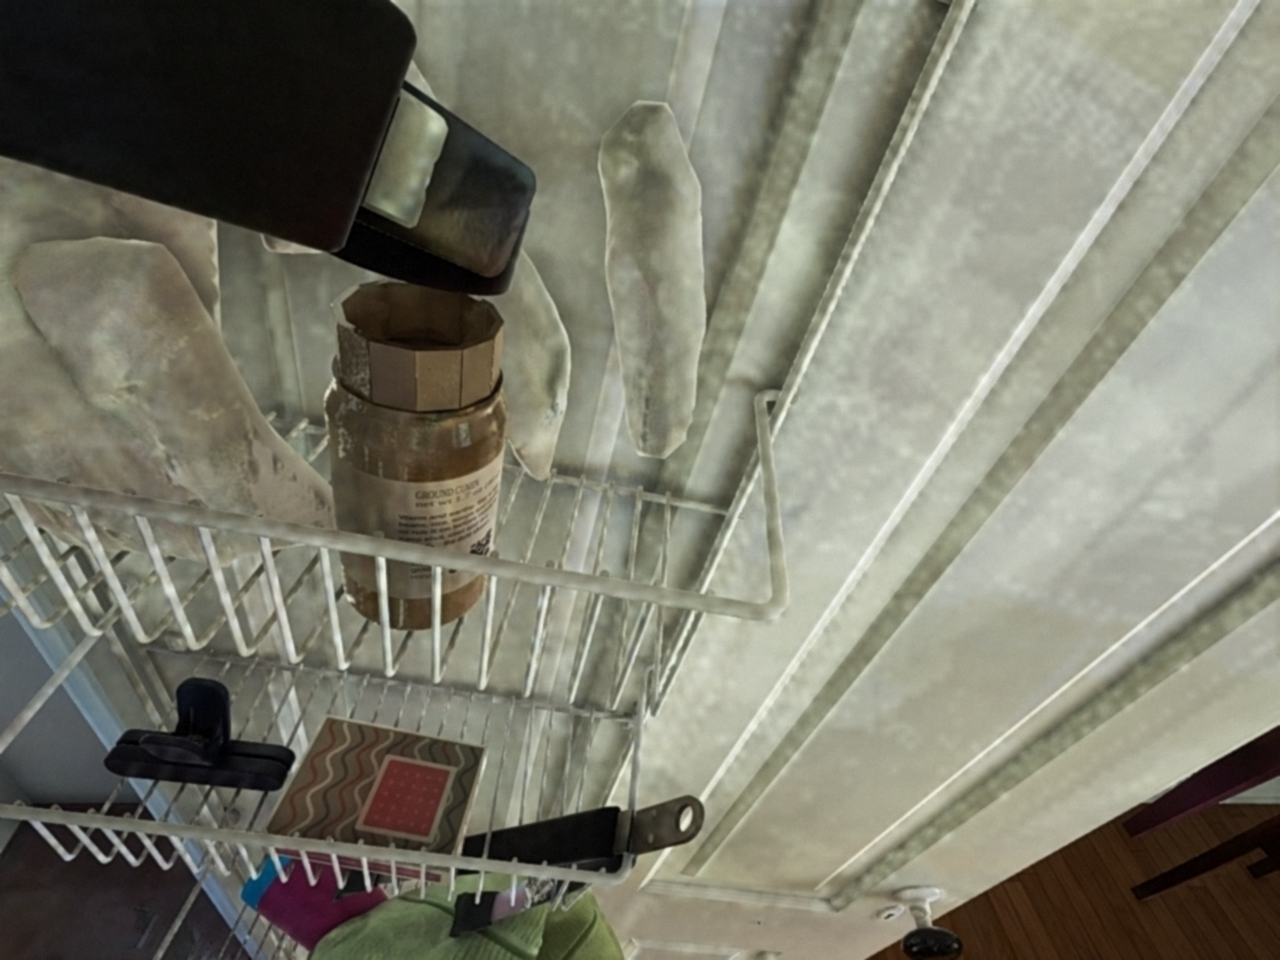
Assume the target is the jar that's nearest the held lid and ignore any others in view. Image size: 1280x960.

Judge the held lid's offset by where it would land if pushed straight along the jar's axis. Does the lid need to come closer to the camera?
No.

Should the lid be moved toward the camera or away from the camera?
away from the camera

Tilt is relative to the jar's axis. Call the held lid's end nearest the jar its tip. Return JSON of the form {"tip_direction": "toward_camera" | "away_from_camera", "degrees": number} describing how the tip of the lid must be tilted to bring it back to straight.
{"tip_direction": "away_from_camera", "degrees": 8.4}

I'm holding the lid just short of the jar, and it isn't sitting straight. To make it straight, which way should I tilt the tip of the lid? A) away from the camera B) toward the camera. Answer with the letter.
A

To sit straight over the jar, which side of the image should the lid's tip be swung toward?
Right

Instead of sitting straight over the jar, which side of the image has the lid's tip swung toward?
Left
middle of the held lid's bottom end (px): x=411, y=258
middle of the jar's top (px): x=421, y=311
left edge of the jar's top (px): x=330, y=302
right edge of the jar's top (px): x=503, y=318
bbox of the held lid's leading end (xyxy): [298, 221, 510, 296]
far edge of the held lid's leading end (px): x=410, y=237
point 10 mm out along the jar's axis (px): x=421, y=270
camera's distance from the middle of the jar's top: 15.9 cm
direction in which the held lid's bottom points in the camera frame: [-0.33, 0.84, 0.43]
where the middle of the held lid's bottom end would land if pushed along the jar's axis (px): x=412, y=313
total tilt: 12.5°
